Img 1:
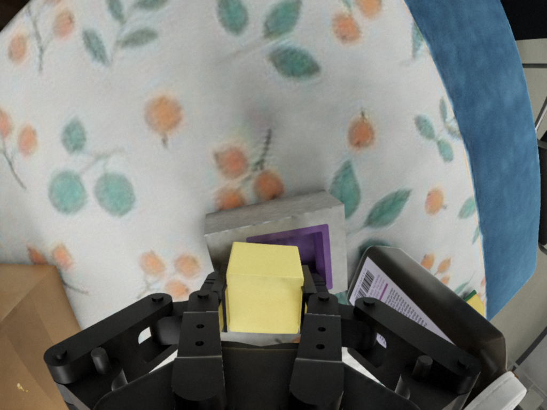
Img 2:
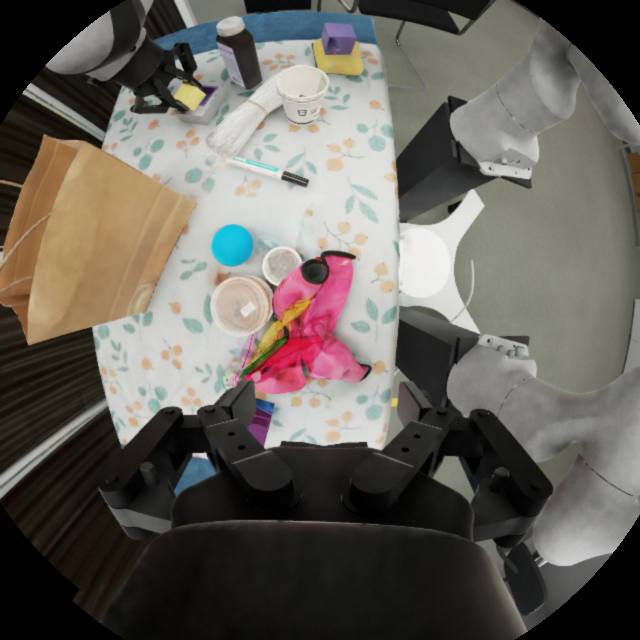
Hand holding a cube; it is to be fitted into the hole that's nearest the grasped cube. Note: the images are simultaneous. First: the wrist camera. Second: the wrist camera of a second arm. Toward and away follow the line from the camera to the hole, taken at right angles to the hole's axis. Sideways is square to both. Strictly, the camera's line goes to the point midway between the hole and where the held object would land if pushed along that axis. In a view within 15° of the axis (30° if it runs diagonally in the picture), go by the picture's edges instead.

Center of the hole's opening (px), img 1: [293, 266]
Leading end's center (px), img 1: [265, 271]
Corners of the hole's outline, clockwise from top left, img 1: [254, 243], [321, 227], [326, 284], [266, 300]
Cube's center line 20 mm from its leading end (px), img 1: [264, 291]
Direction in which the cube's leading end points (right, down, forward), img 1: [-0.01, -0.29, 0.96]
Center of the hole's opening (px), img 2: [200, 95]
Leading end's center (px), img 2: [193, 100]
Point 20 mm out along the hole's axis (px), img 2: [196, 88]
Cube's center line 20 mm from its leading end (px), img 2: [187, 96]
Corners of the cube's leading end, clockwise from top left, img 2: [191, 90], [206, 94], [195, 111], [180, 106]
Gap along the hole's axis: 4.2 mm
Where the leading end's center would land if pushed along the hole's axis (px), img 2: [194, 101]
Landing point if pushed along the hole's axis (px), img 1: [264, 268]
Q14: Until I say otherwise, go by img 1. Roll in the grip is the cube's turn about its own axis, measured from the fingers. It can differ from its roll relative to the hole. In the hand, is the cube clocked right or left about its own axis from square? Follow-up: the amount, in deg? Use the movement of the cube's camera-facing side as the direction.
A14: 0.2 deg left
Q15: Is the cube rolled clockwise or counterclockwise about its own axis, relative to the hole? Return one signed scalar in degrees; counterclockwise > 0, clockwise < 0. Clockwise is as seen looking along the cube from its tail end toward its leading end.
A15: -10.0
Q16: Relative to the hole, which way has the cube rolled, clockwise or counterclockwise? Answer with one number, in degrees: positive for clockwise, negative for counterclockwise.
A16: 10.0
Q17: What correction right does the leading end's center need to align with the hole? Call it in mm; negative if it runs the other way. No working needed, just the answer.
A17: 16.6
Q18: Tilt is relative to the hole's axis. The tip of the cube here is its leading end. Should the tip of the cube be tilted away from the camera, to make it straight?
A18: No
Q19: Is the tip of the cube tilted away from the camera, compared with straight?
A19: Yes
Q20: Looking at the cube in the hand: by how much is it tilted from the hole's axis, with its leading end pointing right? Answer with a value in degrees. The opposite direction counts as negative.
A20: 9.7
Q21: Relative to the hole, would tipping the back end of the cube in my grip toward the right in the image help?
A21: Yes
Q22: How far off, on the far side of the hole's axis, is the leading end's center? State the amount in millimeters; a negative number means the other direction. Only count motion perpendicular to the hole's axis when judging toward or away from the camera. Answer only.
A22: -6.9
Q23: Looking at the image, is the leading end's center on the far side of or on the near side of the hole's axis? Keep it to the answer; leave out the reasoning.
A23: Near side
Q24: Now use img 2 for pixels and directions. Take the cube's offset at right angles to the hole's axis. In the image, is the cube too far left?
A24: Yes
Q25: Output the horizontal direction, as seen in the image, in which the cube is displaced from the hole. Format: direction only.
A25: left
